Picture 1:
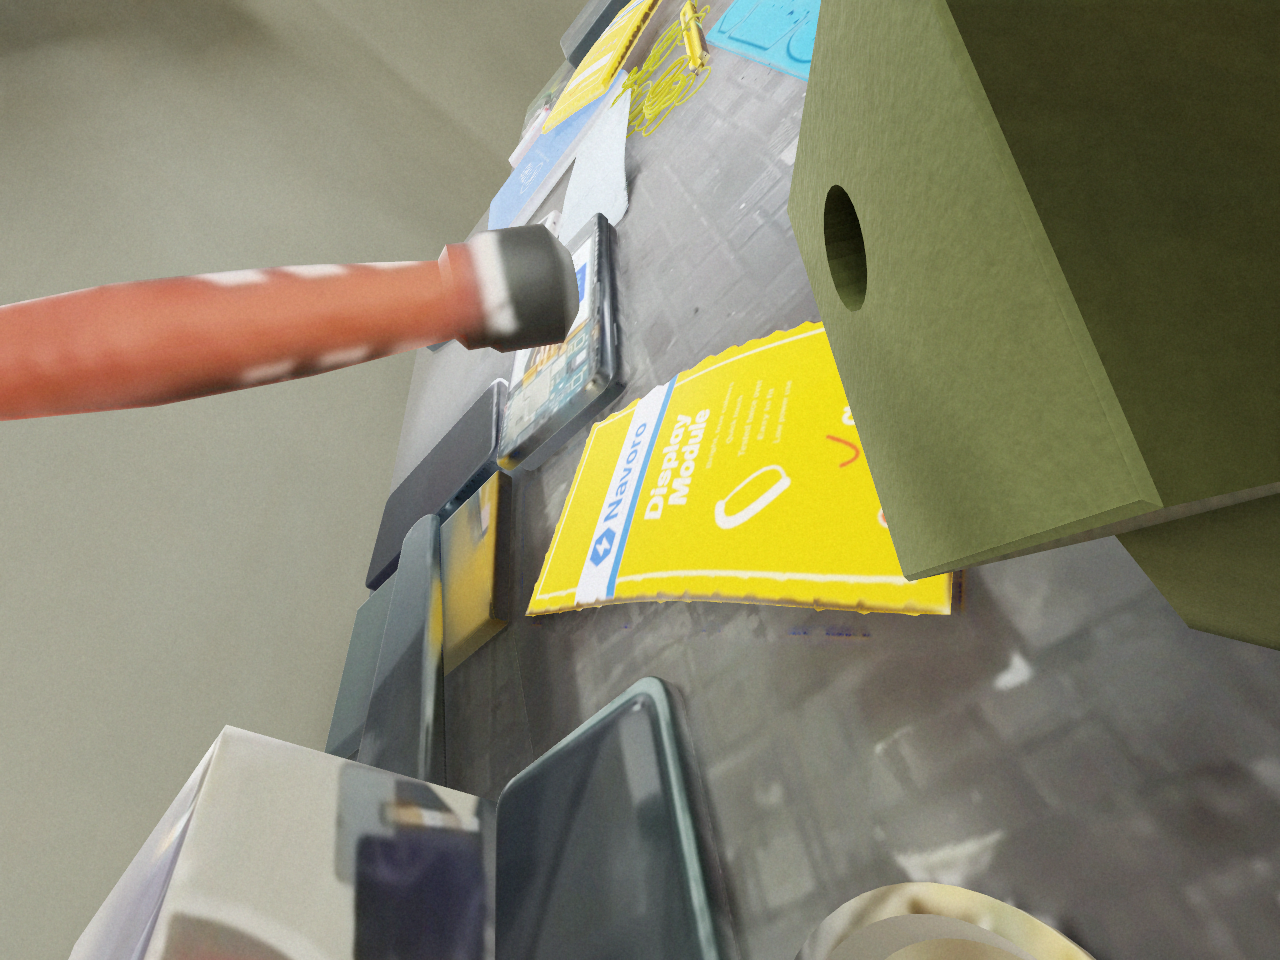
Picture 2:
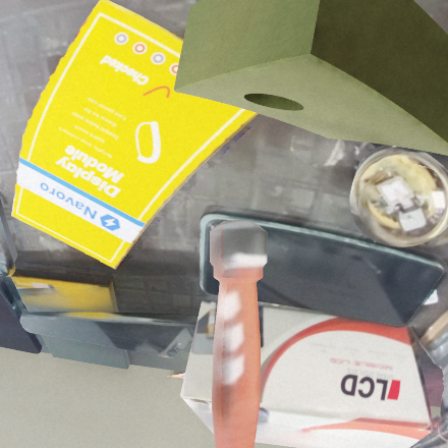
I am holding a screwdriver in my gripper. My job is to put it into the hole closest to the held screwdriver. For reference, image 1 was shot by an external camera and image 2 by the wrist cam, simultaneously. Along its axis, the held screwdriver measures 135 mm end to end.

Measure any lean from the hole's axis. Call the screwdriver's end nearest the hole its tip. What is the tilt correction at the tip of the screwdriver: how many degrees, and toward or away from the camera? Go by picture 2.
10.9° toward the camera
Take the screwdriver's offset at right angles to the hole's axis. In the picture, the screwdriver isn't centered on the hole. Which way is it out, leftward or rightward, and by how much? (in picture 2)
Leftward, 3.2 mm
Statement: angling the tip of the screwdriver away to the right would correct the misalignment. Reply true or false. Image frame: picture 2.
true
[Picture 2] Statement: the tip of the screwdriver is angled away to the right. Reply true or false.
false
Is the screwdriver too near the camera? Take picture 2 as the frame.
Yes
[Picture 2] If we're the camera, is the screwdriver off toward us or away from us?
toward us
